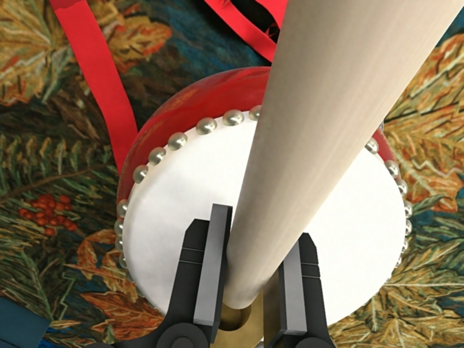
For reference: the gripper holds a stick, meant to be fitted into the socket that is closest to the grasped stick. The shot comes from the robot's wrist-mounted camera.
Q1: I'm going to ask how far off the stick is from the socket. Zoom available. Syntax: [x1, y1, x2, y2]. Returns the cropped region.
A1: [170, 198, 320, 348]
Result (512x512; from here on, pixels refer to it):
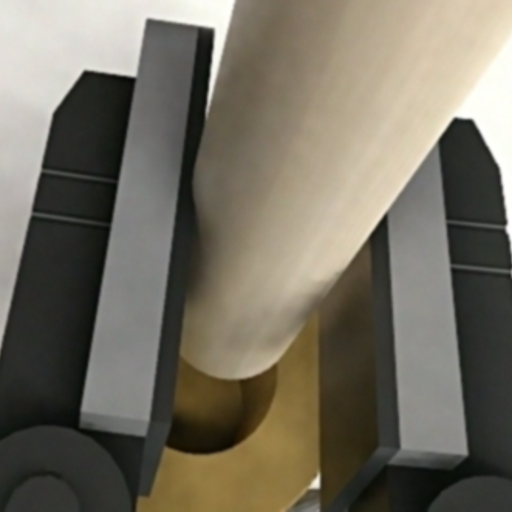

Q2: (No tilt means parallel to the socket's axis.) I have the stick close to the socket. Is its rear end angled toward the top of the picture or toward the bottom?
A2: Bottom

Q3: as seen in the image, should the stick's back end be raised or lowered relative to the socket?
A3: it should be raised.

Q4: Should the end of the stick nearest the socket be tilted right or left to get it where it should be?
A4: left

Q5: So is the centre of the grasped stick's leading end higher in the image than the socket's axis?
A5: Yes

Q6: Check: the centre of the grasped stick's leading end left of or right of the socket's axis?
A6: Right

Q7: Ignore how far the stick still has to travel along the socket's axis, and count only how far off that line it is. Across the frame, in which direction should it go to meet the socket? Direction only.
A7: left
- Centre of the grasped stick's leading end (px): (228, 311)
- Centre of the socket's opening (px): (197, 363)
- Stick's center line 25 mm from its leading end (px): (262, 236)
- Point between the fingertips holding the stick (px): (268, 145)
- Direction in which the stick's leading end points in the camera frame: [-0.12, 0.58, 0.80]
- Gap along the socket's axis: 7.0 mm
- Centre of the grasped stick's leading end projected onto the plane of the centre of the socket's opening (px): (214, 330)
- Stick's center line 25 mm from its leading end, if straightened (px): (289, 227)
